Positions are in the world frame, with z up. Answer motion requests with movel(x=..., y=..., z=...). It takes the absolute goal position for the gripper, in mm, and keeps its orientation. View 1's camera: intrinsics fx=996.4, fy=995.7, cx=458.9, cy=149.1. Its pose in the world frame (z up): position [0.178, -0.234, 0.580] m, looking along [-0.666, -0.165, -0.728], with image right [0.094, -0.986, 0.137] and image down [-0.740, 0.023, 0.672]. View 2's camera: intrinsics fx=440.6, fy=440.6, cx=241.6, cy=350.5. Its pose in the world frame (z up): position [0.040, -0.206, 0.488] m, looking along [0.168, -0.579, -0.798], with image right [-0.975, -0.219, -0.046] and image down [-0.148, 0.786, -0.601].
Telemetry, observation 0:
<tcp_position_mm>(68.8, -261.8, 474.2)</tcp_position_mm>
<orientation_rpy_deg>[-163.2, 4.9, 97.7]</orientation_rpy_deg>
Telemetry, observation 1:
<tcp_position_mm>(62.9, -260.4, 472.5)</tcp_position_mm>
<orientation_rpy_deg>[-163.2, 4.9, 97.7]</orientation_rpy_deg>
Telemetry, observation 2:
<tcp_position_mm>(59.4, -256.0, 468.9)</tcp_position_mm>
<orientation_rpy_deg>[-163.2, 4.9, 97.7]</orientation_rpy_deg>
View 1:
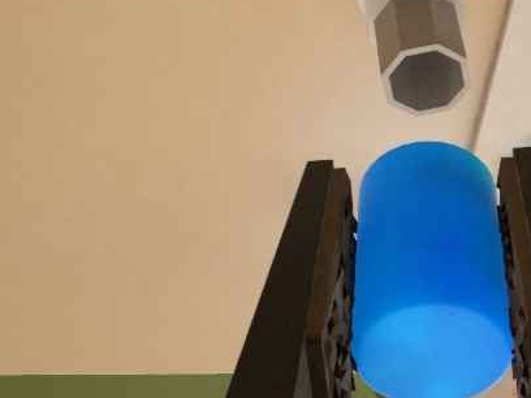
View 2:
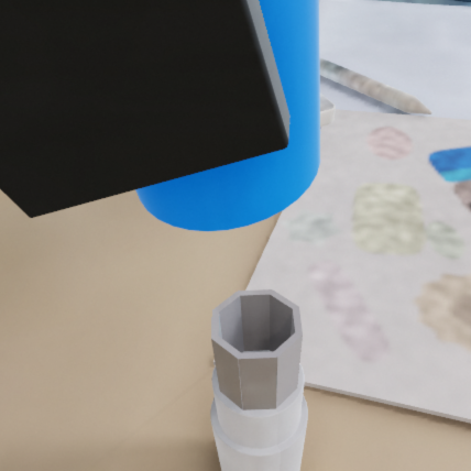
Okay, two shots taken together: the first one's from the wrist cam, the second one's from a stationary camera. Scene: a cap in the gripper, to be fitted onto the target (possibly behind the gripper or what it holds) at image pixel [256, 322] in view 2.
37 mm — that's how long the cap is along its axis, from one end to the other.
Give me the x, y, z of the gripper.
(59.4, -256.0, 468.9)

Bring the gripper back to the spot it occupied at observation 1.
movel(x=62.9, y=-260.4, z=472.5)

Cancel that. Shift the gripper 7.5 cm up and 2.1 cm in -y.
movel(x=59.4, y=-277.0, z=543.9)

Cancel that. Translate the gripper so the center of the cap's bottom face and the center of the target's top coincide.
movel(x=57.1, y=-260.1, z=434.0)
